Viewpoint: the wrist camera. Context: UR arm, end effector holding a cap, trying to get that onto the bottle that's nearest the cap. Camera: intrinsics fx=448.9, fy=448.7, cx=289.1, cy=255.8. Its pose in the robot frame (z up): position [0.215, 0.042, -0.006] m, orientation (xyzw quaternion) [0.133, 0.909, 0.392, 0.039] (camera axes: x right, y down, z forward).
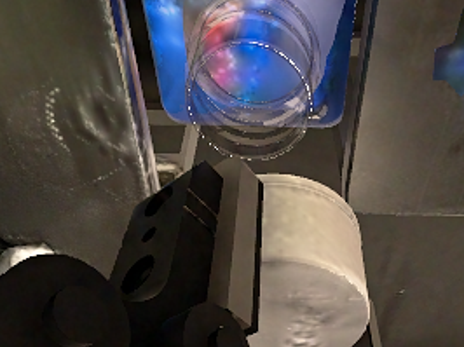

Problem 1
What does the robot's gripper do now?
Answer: Move the cap 6.2 mm left and 17.2 mm towards the camera. Then guide it straight on.
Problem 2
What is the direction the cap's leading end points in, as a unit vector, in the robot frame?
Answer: [0.00, -0.01, -1.00]
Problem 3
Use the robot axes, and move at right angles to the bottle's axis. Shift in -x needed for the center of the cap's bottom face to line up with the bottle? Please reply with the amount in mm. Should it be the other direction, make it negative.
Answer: -0.2
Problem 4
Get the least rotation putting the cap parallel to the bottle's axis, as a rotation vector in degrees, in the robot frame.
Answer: [1, 0, 0]
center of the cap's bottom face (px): (273,243)
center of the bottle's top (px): (250,107)
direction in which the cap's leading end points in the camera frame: [-0.03, -0.73, 0.68]
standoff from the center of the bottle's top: 32.2 mm
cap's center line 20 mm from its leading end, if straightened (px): (274,311)
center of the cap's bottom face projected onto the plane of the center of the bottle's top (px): (272,164)
